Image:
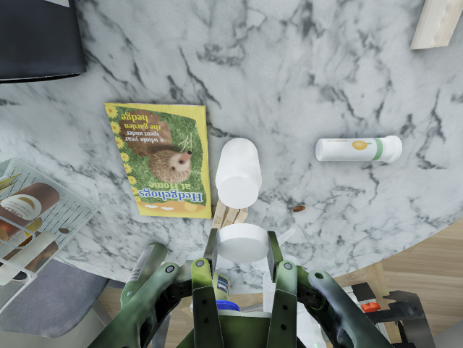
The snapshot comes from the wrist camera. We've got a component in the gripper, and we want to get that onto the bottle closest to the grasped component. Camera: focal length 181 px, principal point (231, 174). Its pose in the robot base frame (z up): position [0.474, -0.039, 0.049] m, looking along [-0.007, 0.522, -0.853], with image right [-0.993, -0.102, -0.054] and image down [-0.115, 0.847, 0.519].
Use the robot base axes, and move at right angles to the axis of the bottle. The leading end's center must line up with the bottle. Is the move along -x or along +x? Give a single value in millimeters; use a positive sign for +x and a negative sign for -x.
+8
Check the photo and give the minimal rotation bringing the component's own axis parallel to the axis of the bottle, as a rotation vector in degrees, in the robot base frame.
[10, 1, 0]
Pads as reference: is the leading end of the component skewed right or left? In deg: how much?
0°
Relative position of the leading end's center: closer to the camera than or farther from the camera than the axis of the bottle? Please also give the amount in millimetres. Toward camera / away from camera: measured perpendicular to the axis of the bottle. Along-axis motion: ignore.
25 mm farther
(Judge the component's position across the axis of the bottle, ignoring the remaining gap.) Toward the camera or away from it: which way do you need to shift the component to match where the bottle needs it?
Toward
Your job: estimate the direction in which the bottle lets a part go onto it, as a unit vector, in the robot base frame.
[0.00, 0.00, -1.00]
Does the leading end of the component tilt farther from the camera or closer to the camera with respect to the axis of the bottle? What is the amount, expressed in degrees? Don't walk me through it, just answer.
10° closer
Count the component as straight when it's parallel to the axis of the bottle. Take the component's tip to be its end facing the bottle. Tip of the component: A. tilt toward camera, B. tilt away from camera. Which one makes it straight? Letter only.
B
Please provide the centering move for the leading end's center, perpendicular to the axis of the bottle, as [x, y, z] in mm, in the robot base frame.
[8.2, -24.2, 0.0]
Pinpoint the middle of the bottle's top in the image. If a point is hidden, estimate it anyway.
(238, 193)
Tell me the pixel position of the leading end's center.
(242, 237)
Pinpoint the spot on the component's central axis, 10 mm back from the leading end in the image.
(242, 248)
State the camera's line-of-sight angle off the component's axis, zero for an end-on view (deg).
61
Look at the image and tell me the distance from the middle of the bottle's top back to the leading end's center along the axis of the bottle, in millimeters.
34
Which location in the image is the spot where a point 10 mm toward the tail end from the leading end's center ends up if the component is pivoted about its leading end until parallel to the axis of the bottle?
(242, 247)
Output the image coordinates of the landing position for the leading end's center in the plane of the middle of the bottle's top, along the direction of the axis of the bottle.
(242, 212)
